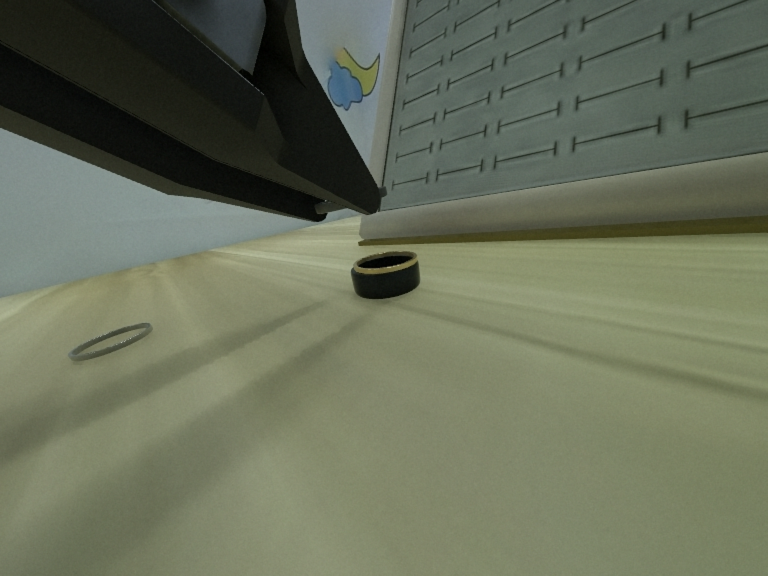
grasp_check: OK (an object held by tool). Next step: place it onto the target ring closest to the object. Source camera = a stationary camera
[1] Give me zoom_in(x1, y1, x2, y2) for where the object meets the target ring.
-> zoom_in(270, 110, 470, 310)
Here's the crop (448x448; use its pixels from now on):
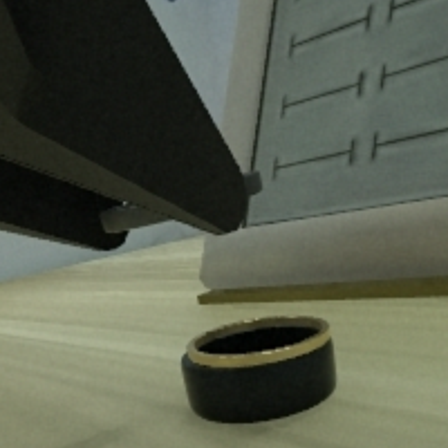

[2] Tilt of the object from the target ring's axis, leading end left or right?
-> Right

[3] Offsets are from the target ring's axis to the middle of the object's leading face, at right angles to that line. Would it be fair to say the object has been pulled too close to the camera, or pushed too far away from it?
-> pulled

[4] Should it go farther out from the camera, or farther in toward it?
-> Farther out from the camera, 3.7 mm.

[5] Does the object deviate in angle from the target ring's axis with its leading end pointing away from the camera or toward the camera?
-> Away

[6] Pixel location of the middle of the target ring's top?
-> (257, 332)

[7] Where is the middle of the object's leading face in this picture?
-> (184, 210)

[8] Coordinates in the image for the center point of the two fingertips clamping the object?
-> (181, 215)

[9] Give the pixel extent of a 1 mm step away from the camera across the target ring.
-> 1.7

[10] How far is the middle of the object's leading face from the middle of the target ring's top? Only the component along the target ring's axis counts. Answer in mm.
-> 18.5 mm

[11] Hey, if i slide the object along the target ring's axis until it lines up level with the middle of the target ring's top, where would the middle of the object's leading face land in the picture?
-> (212, 347)
